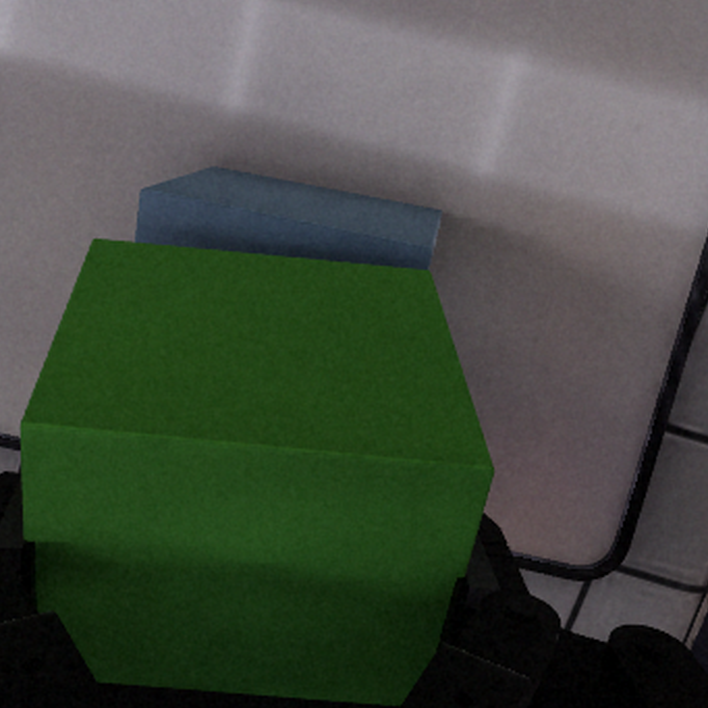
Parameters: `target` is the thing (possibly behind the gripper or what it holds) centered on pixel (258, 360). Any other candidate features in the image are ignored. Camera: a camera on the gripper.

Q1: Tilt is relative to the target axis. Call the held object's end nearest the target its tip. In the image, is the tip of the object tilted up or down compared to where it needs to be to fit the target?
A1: up
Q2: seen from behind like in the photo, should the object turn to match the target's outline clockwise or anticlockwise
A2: clockwise
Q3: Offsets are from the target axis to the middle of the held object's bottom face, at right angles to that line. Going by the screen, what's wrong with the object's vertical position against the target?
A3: It's low
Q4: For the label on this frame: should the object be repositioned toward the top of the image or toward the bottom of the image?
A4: Top
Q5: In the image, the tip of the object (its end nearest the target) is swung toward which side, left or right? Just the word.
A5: left
